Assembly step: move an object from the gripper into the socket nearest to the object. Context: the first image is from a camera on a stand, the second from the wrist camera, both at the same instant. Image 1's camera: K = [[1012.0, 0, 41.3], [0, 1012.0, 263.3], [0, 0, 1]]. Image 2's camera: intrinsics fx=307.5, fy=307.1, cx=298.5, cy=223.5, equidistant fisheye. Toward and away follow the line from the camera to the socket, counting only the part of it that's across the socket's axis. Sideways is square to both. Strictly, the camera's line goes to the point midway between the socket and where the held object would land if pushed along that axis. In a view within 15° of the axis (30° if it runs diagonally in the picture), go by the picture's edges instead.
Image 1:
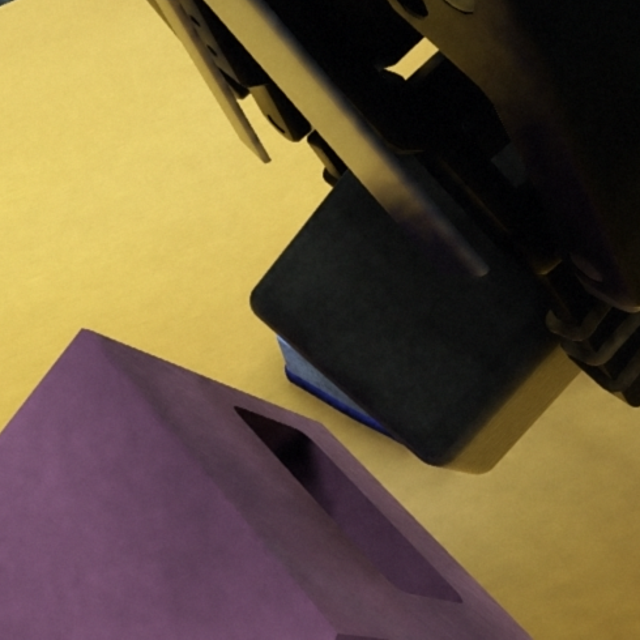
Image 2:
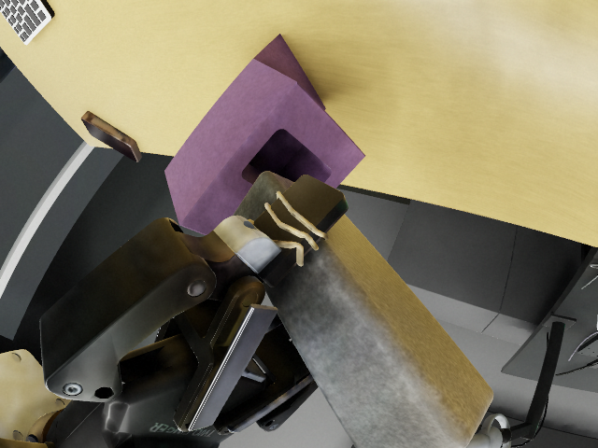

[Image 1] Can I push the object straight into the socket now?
No. Turn the object 8° clockwise, as seen from its back end. Move the object 12.1 mm right and 9.2 mm to the far side. Then guide it straight in.
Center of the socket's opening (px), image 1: (344, 500)
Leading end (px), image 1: (355, 391)
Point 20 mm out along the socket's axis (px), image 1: (409, 428)
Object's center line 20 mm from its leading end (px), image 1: (422, 312)
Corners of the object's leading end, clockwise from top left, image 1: (239, 304), (301, 329), (475, 481), (426, 472)
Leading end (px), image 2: (282, 207)
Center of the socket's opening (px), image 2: (290, 173)
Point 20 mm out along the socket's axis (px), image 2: (308, 193)
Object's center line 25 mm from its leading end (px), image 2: (305, 240)
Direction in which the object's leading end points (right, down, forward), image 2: [-0.45, -0.62, 0.64]
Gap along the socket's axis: 20.0 mm
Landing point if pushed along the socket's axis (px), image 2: (266, 186)
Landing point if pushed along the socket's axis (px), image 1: (290, 466)
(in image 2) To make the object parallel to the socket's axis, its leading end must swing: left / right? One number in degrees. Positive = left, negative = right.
1
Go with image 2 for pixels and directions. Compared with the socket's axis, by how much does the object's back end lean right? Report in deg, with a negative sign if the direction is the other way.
-1
